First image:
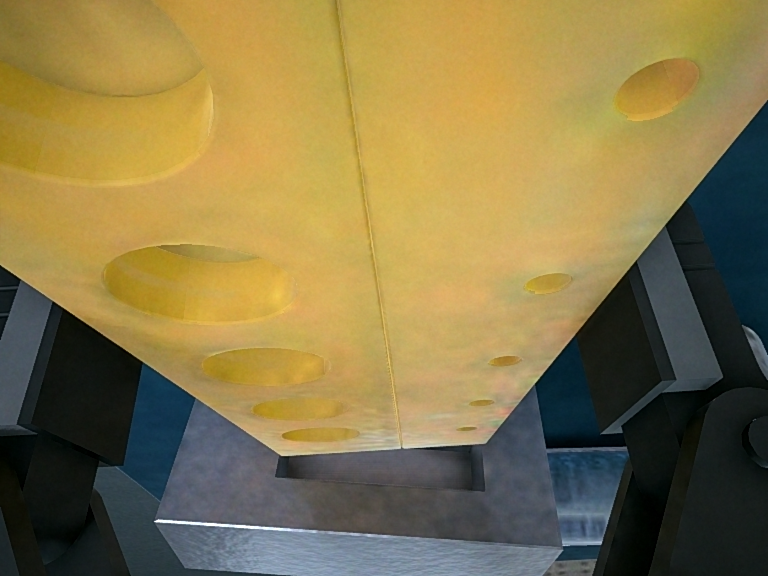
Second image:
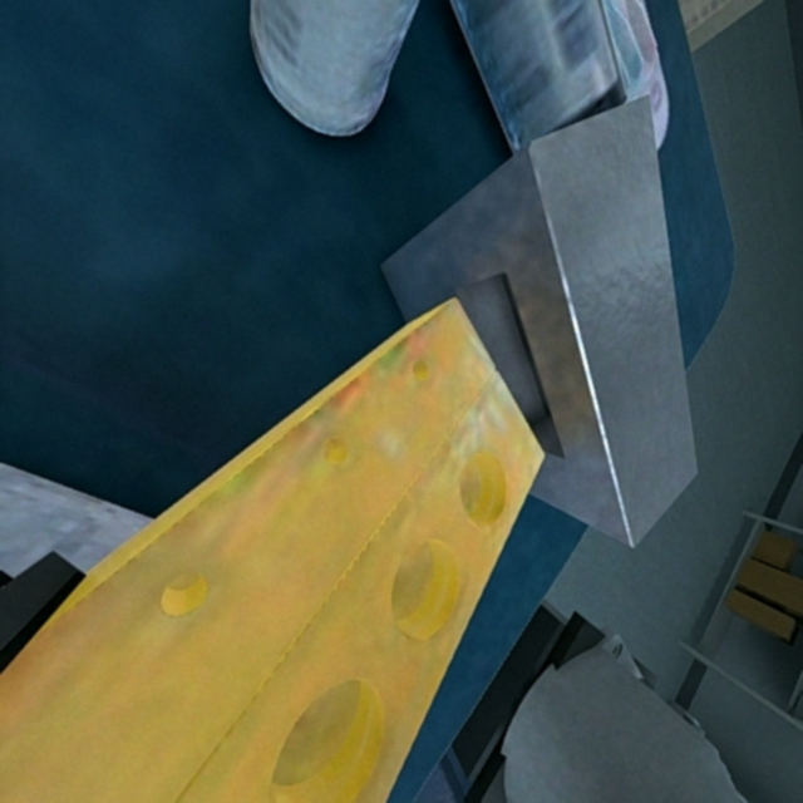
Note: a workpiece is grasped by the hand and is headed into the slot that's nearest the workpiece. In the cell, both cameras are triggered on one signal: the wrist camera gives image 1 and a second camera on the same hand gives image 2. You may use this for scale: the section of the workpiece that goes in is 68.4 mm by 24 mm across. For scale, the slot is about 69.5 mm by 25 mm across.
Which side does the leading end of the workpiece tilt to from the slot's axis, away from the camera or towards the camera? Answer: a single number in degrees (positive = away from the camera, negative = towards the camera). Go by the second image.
15

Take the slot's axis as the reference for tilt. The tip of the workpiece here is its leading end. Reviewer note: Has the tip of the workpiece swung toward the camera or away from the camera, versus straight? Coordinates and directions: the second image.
The tip has swung 15° away from the camera.

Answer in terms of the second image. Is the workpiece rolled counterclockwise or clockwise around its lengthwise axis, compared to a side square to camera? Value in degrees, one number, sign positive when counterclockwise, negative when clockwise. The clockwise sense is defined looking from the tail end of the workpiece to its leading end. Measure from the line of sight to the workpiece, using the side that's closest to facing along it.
-32

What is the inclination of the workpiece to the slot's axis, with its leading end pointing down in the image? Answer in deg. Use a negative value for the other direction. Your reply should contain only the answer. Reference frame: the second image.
-13

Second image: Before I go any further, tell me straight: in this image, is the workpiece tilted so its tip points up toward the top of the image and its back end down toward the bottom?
Yes

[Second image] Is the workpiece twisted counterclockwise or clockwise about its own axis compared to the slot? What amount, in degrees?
6° counterclockwise

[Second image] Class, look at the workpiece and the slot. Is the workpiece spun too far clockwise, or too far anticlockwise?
anticlockwise

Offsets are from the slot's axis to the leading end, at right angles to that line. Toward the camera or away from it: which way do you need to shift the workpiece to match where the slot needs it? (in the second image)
Toward

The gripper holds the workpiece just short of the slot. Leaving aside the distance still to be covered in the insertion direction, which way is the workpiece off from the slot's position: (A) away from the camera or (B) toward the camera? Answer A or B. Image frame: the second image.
A
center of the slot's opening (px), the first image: (382, 449)
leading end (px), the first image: (381, 414)
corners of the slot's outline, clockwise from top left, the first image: (287, 410), (479, 423), (485, 491), (274, 477)
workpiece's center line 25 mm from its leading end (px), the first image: (377, 396)
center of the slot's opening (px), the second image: (510, 374)
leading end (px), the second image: (477, 388)
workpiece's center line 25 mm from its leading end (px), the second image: (444, 431)
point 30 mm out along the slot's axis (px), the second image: (448, 419)
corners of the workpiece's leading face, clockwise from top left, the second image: (409, 322), (457, 295), (545, 454), (492, 454)
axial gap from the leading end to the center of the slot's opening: 10 mm
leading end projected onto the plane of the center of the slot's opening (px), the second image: (495, 375)
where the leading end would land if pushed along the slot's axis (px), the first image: (380, 428)

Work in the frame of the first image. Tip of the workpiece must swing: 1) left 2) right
1

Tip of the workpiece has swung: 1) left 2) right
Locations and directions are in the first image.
2
